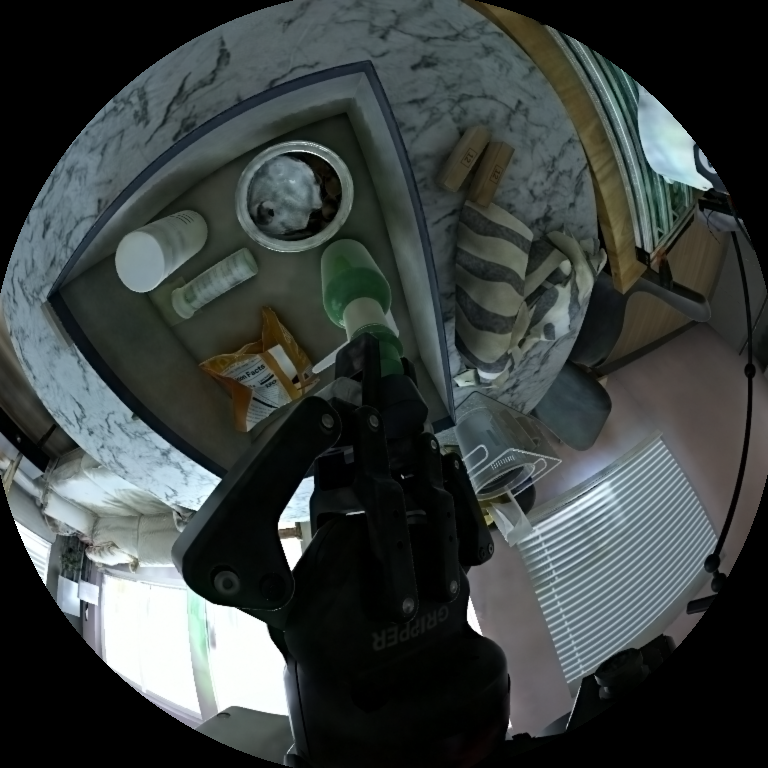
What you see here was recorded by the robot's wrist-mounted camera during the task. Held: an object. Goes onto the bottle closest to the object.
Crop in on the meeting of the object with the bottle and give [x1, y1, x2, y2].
[330, 320, 460, 450]
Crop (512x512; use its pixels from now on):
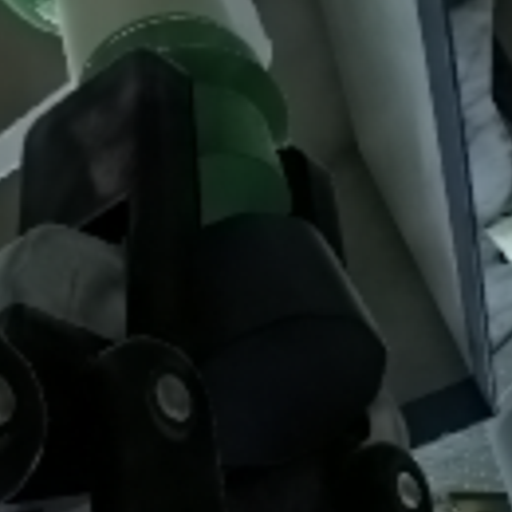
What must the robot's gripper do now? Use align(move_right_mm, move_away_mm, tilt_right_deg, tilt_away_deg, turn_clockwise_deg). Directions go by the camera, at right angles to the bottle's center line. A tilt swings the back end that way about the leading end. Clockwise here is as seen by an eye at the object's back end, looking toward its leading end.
align(-0.1, 2.3, -4, 0, 0)
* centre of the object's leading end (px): (234, 293)
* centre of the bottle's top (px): (209, 221)
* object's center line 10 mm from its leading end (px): (264, 361)
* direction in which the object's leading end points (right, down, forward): [-0.28, -0.65, 0.71]
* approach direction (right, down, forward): [-0.22, -0.67, 0.71]
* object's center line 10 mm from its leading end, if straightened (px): (258, 364)
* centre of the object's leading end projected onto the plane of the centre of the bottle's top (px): (206, 207)
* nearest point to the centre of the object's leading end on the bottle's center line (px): (238, 307)
